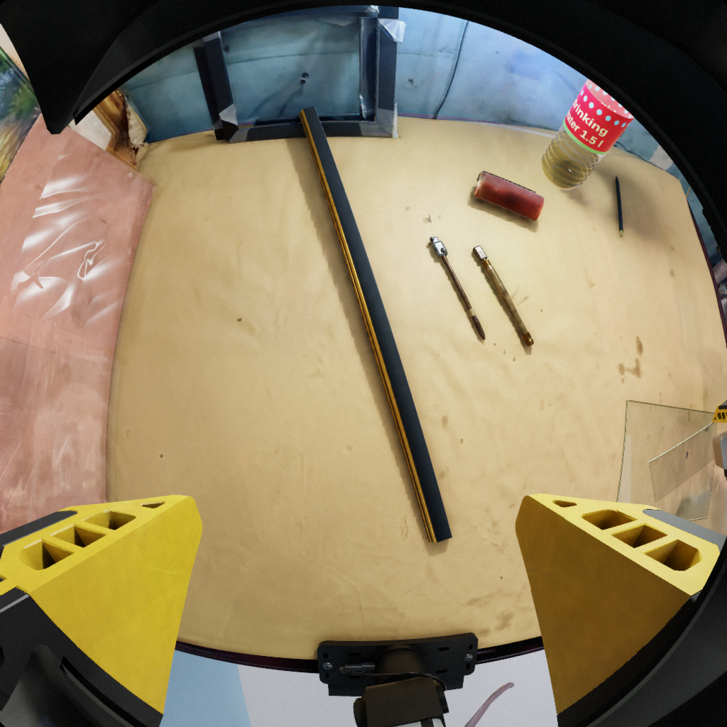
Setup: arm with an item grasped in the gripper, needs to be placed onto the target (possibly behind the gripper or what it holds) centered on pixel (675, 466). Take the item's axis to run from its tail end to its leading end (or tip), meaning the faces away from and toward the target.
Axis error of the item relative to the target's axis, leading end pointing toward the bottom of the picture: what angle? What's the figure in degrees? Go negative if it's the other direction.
3
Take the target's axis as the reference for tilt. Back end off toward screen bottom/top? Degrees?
Toward screen top, 3°
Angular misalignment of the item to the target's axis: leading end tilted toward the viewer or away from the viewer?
Toward
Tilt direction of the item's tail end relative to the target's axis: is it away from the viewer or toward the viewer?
Away
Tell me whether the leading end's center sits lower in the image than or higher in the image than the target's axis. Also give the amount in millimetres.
Higher, 25.9 mm
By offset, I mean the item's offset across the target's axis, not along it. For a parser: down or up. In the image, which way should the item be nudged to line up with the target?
down
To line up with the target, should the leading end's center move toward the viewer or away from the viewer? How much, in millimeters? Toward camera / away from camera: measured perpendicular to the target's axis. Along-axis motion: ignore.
Hard to tell from this view: probably between 5.0 mm away and 17.0 mm away. I'd look again from closer, or from another side.
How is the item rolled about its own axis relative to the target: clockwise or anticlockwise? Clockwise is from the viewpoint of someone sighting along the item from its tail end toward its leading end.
Anticlockwise
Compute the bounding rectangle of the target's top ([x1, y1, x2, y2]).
[611, 399, 717, 530]
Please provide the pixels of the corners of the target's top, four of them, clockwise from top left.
[626, 399], [717, 413], [707, 518], [611, 530]
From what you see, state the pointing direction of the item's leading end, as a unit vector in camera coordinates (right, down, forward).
[-0.04, 0.23, 0.97]
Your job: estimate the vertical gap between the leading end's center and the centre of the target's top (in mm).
59.8 mm
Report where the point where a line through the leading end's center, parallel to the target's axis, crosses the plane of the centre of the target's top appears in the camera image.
[673, 449]
